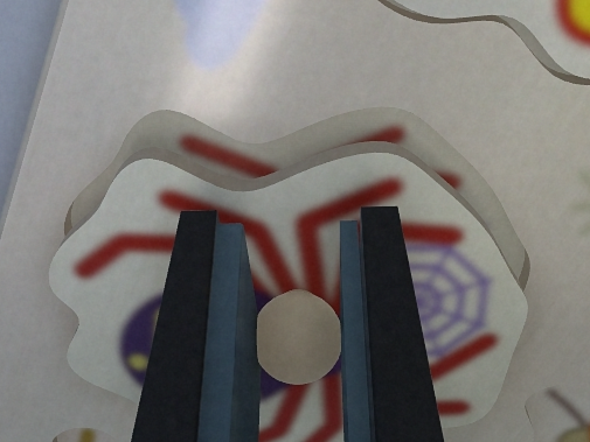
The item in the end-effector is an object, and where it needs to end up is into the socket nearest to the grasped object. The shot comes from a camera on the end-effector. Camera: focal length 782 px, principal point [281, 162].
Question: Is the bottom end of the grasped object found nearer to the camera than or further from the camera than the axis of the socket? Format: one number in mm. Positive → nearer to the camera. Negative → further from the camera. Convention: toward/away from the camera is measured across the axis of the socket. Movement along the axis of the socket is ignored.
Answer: -3
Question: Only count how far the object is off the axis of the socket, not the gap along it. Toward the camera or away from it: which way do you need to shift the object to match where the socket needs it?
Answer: Toward
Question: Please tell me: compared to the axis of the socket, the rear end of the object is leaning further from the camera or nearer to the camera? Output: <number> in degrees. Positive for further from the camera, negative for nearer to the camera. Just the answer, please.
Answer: 0.4
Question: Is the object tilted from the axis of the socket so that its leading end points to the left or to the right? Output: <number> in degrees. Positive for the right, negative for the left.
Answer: -0.9
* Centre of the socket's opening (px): [292, 282]
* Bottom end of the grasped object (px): [285, 315]
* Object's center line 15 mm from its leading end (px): [281, 387]
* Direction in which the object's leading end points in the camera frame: [0.04, -0.46, 0.89]
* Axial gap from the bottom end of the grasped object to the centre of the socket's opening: 4 mm
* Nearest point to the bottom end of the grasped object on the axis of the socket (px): [291, 296]
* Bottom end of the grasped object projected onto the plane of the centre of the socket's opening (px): [286, 299]
